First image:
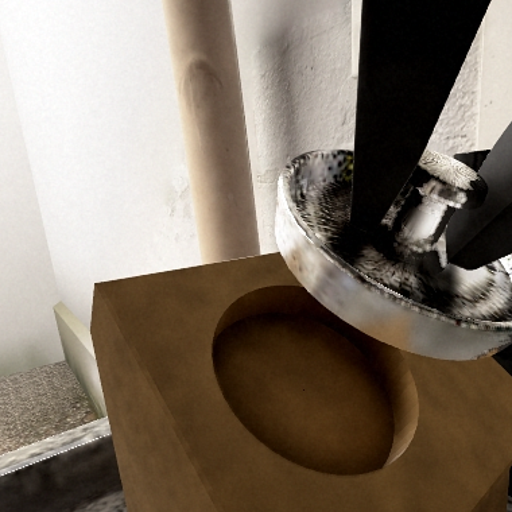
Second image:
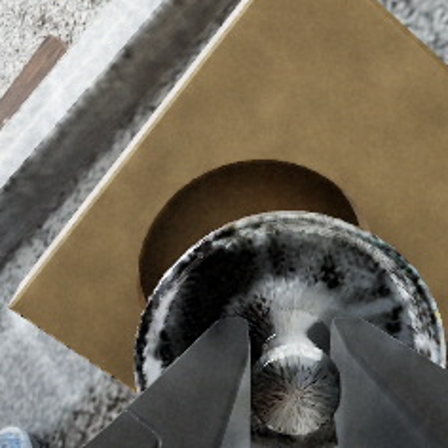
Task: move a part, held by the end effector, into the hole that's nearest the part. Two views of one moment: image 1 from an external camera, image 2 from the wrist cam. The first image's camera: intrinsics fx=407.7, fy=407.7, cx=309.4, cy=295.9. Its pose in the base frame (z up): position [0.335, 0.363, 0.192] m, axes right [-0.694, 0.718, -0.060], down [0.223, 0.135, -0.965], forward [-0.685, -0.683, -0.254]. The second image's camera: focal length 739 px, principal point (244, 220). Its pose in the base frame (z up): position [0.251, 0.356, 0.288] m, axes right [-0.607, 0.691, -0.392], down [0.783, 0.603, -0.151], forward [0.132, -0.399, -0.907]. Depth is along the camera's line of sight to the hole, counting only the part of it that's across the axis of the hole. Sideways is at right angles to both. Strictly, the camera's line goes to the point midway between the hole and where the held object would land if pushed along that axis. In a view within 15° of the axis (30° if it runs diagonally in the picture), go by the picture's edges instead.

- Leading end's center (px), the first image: (397, 259)
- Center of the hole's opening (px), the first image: (322, 363)
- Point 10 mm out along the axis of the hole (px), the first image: (343, 334)
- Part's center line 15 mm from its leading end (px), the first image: (444, 178)
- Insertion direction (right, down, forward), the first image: [-0.39, 0.68, 0.62]
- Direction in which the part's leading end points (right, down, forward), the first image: [-0.31, 0.71, 0.63]
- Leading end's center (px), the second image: (286, 343)
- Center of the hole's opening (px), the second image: (259, 279)
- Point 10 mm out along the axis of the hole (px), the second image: (266, 297)
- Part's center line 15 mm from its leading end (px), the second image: (294, 389)
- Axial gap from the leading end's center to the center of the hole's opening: 30.0 mm
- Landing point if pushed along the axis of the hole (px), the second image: (260, 279)
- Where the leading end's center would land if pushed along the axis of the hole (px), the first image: (323, 365)
